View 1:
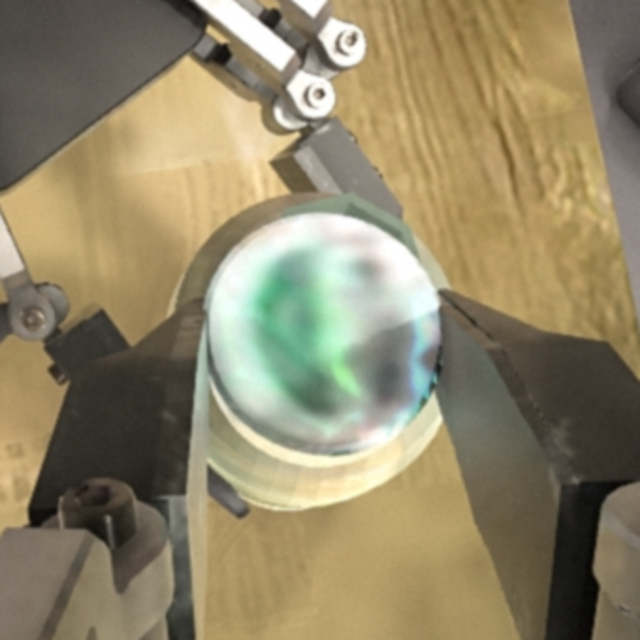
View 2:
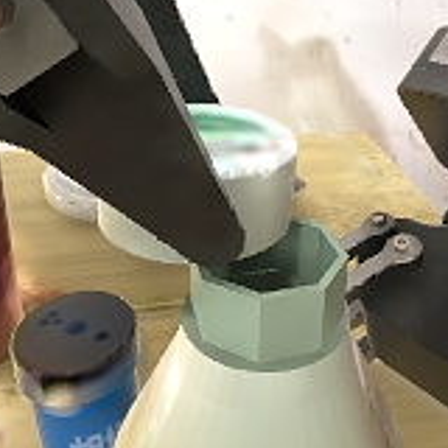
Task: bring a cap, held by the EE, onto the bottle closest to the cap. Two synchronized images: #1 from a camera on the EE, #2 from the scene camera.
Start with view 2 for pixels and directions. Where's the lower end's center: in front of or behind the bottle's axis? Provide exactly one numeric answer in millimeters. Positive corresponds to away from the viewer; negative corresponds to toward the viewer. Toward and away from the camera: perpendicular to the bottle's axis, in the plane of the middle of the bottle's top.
3.9

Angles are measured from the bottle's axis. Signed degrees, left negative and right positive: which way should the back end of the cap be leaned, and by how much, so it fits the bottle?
-3°

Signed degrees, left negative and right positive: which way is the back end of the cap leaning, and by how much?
+3°

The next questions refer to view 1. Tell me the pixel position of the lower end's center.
(316, 354)

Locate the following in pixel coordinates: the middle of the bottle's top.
(340, 277)

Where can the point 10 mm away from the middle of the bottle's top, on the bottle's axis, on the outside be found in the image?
(348, 260)

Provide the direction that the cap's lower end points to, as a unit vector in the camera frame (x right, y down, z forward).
[0.00, 0.21, 0.98]

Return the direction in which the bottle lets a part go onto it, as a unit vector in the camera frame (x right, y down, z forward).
[-0.03, 0.15, 0.99]

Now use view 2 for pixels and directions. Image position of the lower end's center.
(196, 215)

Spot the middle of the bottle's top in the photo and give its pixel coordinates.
(268, 249)

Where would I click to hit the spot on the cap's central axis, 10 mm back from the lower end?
(198, 158)

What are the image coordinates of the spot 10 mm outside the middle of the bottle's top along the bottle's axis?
(270, 193)

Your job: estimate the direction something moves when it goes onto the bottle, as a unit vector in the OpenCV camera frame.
[-0.02, 0.93, 0.36]

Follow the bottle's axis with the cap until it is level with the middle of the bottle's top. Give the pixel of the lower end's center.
(196, 237)

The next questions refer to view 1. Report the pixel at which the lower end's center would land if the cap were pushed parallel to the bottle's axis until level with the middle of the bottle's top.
(314, 359)

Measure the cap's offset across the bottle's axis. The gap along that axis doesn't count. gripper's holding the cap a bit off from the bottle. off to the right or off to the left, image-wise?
to the left

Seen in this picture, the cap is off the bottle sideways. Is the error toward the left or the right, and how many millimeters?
Toward the left, 3.8 mm
